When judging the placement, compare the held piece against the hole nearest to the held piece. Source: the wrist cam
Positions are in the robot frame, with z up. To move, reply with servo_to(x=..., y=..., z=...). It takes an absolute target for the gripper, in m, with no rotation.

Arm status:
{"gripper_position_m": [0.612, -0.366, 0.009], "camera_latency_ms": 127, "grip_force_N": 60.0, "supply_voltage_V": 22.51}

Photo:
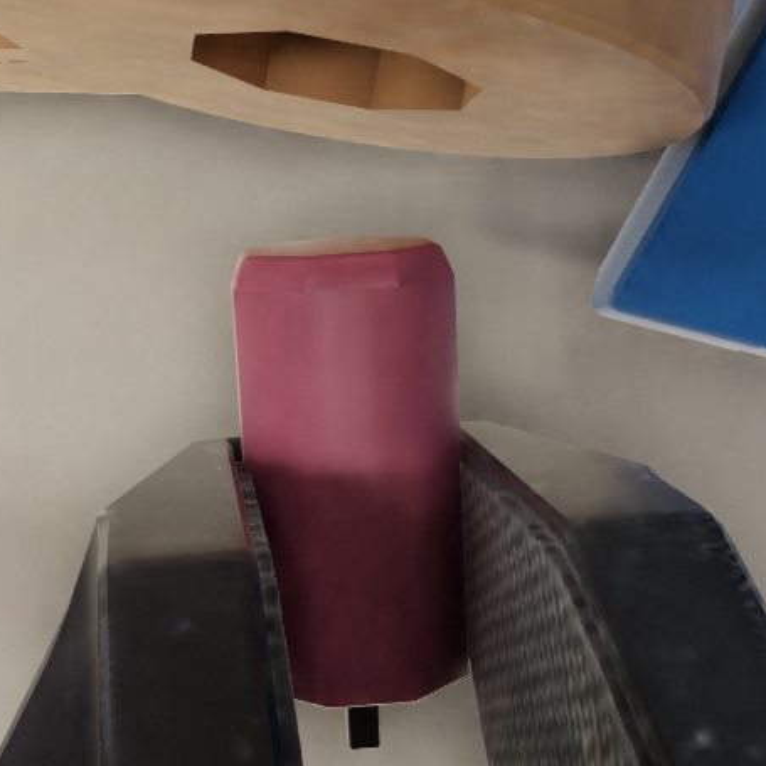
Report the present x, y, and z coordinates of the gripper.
[0.612, -0.366, 0.009]
